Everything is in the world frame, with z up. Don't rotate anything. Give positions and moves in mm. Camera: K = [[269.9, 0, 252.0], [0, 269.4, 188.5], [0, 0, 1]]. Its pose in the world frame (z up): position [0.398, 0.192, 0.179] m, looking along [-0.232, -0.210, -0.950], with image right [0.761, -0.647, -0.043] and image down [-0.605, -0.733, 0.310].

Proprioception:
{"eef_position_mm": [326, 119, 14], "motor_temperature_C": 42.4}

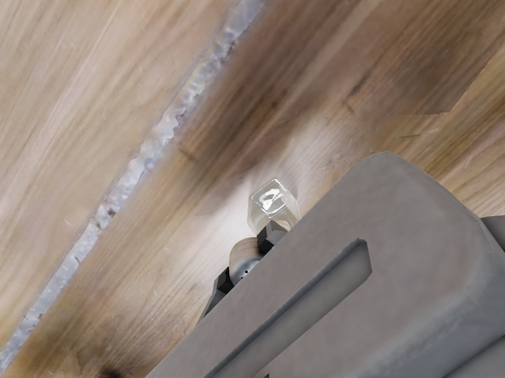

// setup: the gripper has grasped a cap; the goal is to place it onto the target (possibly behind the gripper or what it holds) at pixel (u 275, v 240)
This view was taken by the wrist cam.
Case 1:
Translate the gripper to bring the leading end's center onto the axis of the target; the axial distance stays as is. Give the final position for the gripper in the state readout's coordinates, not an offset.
[339, 109, 14]

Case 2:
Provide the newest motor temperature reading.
42.4 C

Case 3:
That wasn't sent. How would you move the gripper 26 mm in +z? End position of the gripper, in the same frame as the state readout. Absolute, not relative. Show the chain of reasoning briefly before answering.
Now at [326, 119, 14]
Move by [0, 0, 26]
x: 326 + 0 = 326
y: 119 + 0 = 119
z: 14 + 26 = 40
=> [326, 119, 40]
